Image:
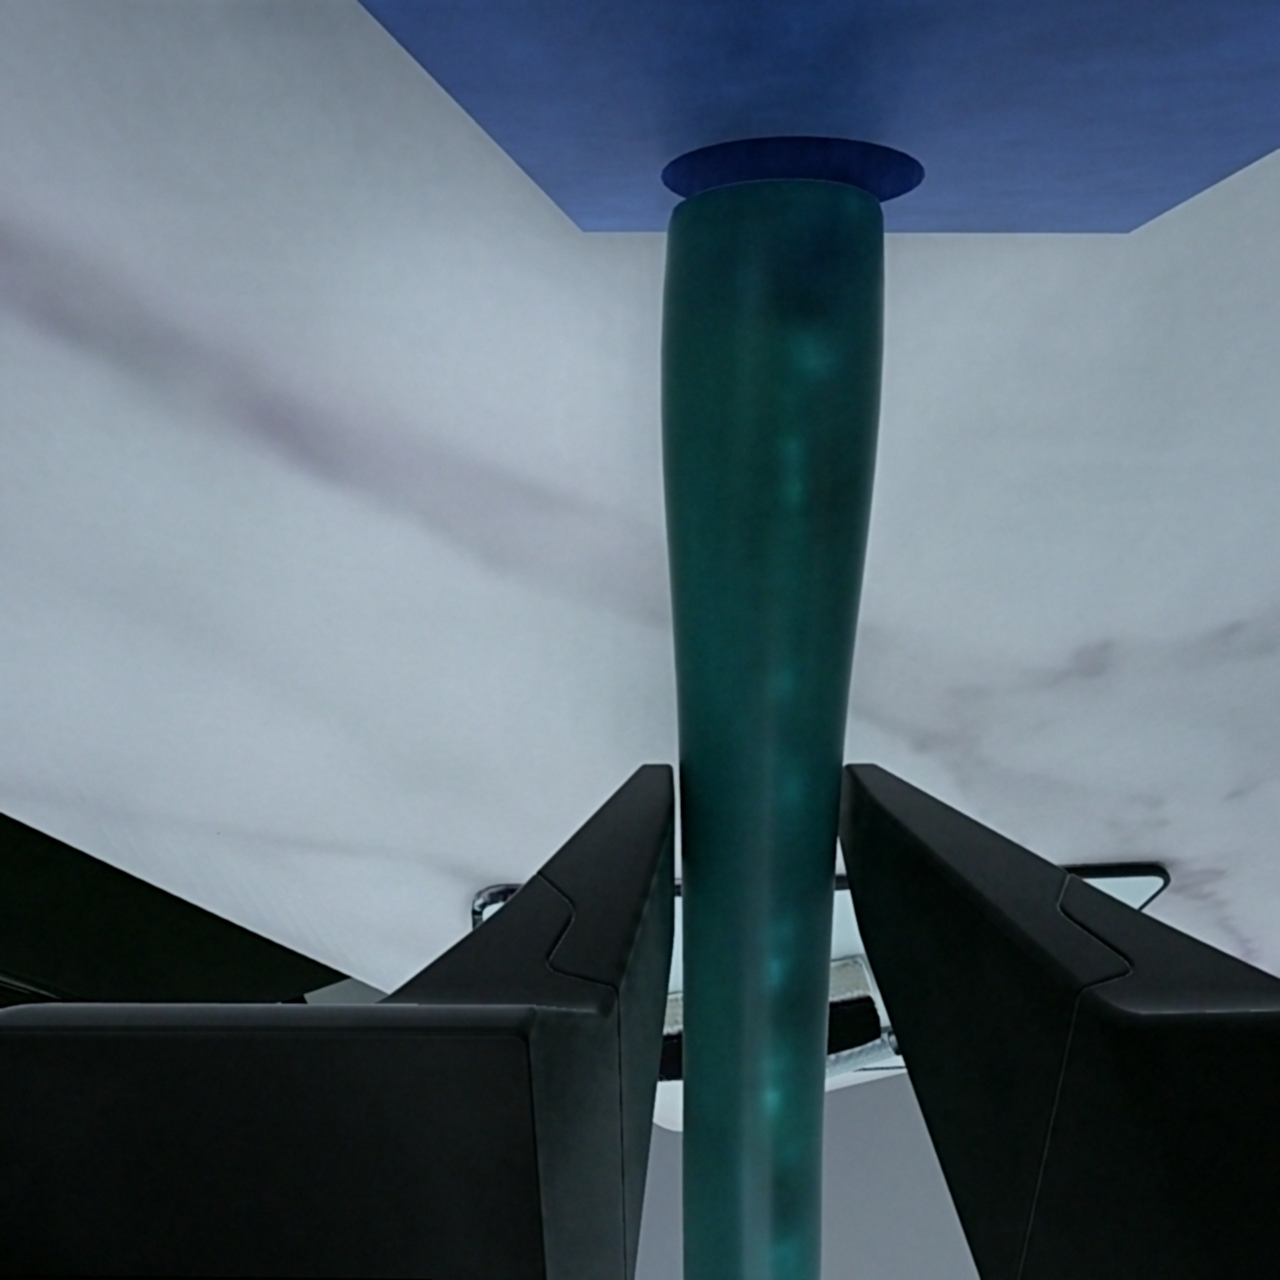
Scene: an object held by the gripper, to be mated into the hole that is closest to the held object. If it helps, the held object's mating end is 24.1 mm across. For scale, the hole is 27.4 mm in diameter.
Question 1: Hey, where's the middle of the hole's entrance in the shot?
(790, 180)
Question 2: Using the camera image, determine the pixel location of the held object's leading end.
(773, 203)
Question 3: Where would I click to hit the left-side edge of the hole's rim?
(661, 180)
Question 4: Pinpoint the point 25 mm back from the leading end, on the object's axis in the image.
(768, 448)
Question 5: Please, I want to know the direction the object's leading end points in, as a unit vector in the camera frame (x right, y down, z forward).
[-0.02, -0.97, -0.25]
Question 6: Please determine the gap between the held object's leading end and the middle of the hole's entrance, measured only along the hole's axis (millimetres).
3
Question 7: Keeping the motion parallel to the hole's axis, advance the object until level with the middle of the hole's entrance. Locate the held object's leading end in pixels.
(775, 173)
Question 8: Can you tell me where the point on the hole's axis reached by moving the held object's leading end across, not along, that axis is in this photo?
(787, 209)
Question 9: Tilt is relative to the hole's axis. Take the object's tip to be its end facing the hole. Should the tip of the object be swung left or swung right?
It should be swung right.
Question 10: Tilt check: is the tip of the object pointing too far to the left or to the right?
left
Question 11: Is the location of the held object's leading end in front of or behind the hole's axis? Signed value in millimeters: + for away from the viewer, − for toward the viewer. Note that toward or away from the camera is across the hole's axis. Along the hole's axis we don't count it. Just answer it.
-2
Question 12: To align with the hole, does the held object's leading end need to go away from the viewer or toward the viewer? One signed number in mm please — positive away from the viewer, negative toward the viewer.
2
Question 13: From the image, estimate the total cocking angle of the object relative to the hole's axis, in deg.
3
